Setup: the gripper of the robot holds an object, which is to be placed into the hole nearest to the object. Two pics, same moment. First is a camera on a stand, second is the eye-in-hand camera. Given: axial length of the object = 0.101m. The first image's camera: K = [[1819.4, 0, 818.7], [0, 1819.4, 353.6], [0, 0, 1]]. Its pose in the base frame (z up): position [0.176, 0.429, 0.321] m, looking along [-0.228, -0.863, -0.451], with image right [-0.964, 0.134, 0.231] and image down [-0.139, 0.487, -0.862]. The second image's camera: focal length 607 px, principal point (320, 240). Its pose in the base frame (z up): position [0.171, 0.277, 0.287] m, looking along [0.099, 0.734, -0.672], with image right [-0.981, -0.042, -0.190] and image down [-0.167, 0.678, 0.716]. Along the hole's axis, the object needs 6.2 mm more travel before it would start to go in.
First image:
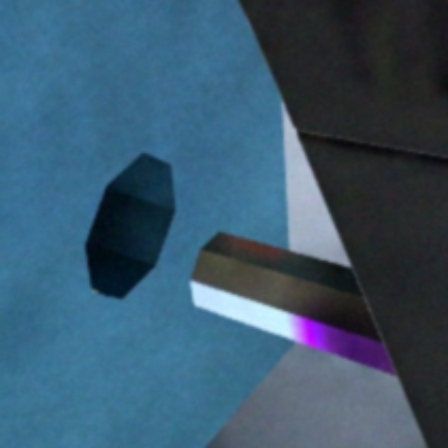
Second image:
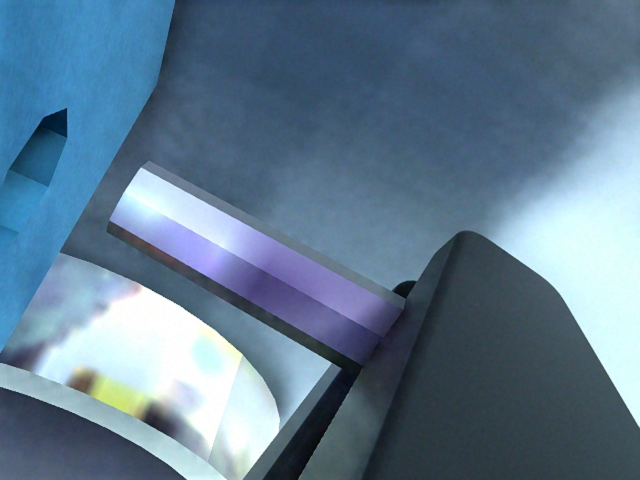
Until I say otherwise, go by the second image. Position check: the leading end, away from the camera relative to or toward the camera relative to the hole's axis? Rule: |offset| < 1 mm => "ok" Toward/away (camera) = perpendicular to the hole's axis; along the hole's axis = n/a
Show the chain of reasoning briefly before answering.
The second image: leading end at (127, 195), hole at (30, 179)
The first image: leading end at (214, 270), hole at (132, 227)
Let g be the gap along the axis, d the offset away from the second image's camera, and s the offset downward in the second image
s ≈ -1.8 mm
In the second image it looks 6.1 mm out along the axis: 0.97 g + 0.24 d = 6.1
In the first image it looks 1.0 mm across the axis (down is positive): 0.93 d - 0.36 s = 1.0
Solving: g = 6.2 mm, d = 0.4 mm
Answer: ok
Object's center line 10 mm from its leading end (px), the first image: (338, 309)
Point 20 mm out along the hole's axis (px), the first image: (386, 315)
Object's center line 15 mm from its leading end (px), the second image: (304, 294)
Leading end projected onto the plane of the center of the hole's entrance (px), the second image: (43, 157)
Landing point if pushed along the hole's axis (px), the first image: (137, 243)
